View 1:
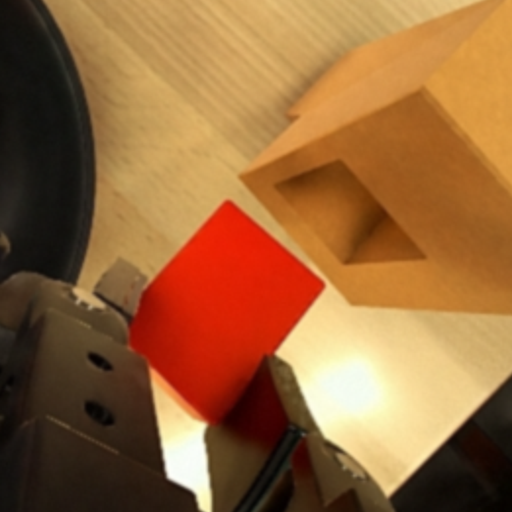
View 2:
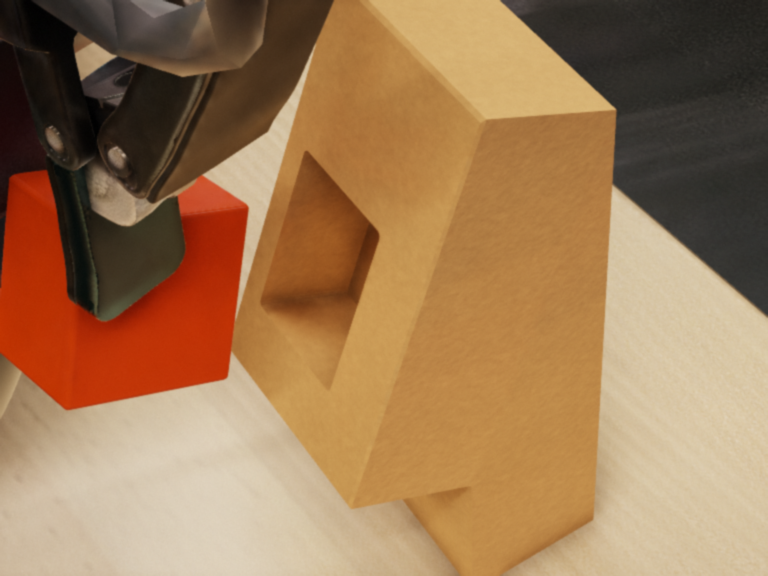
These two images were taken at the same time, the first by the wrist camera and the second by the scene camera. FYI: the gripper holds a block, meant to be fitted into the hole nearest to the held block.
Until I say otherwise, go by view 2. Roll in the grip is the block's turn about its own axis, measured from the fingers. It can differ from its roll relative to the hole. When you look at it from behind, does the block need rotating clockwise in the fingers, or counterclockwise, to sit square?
clockwise
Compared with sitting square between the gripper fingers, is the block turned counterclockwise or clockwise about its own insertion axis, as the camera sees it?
Counterclockwise
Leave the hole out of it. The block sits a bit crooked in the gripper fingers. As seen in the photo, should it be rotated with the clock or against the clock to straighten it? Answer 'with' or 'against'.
with
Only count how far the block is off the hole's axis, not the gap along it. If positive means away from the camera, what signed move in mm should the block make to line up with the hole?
-6.8 mm
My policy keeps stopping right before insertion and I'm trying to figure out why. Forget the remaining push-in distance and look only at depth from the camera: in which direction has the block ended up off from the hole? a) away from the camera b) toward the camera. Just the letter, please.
a
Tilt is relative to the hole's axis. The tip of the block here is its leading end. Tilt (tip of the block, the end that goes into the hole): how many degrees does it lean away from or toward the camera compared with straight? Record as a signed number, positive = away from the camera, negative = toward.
3°
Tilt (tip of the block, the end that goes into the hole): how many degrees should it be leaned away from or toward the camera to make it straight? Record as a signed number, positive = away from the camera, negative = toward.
-3°
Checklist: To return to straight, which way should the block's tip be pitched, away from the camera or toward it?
The tip should be pitched 3° toward the camera.
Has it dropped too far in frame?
No
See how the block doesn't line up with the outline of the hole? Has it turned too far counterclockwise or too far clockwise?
counterclockwise
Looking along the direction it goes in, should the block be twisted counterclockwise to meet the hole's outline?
No.
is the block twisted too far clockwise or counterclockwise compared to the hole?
counterclockwise
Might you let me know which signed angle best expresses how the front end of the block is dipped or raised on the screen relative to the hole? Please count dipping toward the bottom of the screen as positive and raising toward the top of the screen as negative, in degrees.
-2°
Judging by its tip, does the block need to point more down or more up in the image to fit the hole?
down
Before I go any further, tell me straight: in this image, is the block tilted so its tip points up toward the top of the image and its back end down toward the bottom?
Yes
